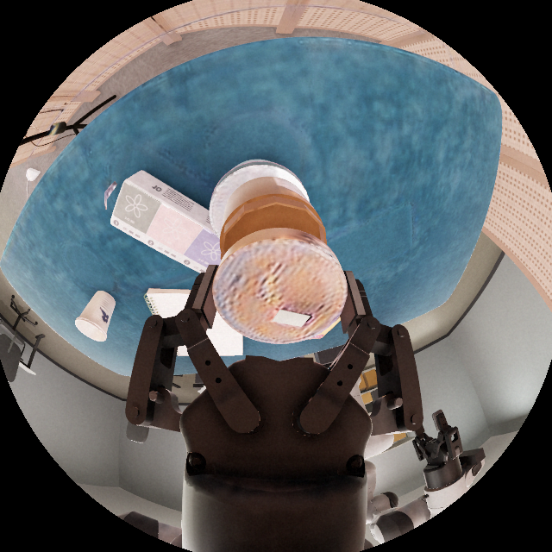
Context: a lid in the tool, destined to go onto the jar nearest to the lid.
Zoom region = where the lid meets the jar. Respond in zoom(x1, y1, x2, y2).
zoom(170, 160, 370, 360)
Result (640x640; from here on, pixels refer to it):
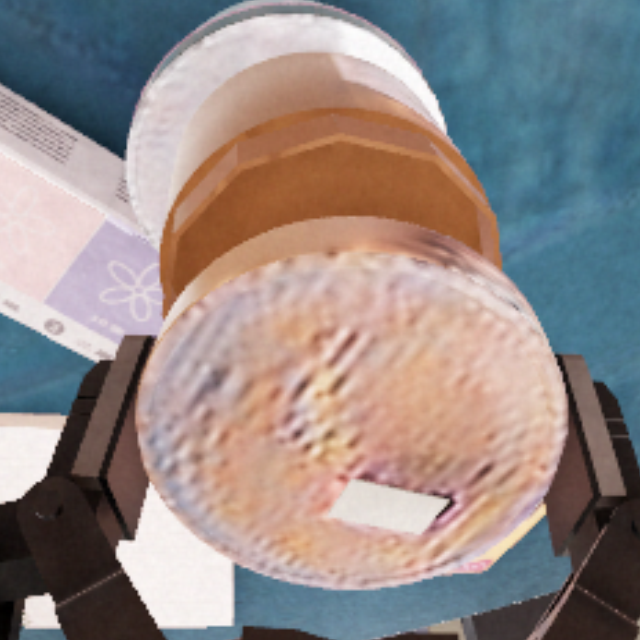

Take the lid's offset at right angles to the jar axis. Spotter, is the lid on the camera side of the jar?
No

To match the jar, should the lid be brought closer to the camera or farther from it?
Closer

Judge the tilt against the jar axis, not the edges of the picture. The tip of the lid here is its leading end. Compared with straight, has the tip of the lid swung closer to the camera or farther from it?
farther

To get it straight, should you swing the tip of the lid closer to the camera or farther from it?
closer

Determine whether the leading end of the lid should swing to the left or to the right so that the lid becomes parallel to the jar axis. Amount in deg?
7° left

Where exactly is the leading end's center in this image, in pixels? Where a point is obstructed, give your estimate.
[351, 409]

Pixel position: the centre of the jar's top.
[338, 300]

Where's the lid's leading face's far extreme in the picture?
[377, 542]

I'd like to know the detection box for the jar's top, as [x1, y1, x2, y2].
[163, 134, 504, 420]

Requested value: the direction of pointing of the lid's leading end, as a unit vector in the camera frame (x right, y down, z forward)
[0.01, -0.56, 0.83]

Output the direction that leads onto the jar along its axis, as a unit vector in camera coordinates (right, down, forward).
[-0.14, -0.68, 0.72]

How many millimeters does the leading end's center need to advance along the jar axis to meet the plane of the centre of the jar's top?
20.7 mm

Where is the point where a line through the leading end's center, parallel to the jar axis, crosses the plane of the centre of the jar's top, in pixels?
[338, 344]

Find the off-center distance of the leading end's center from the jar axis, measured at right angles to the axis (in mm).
12.5
